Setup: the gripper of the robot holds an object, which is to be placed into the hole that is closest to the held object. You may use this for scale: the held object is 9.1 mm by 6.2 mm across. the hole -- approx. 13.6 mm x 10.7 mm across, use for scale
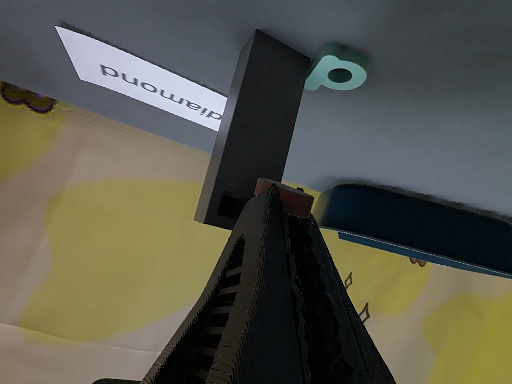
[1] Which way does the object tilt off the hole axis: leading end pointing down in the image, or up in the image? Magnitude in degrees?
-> 13 degrees up
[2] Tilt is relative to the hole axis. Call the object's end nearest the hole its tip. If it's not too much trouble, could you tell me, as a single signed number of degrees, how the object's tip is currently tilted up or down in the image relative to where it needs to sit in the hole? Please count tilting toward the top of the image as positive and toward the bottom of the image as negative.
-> +13°
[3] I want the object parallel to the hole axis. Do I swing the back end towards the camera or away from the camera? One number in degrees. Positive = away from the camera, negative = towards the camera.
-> 4
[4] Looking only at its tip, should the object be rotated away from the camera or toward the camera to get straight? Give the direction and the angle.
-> Toward the camera, 4°
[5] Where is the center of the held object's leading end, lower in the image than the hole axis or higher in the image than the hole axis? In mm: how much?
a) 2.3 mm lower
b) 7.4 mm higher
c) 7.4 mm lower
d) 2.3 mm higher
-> b
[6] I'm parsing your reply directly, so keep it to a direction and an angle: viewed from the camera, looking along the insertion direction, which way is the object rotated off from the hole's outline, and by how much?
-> counterclockwise 4°
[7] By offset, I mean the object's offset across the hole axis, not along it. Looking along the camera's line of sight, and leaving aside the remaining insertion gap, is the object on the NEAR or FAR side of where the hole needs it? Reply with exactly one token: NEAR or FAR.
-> FAR
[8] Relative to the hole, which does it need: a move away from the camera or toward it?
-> toward
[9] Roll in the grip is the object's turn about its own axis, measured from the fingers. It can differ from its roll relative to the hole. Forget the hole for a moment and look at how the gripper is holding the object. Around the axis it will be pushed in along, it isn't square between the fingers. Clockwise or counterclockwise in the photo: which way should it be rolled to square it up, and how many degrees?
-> clockwise, 7 degrees
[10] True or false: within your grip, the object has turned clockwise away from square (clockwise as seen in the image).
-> False
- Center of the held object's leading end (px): [264, 186]
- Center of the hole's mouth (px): [234, 206]
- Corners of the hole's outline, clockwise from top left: [223, 189], [252, 198], [246, 222], [216, 214]
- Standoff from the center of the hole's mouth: 20.9 mm
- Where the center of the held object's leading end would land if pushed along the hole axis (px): [243, 188]
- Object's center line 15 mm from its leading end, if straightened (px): [284, 184]
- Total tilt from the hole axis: 13 degrees
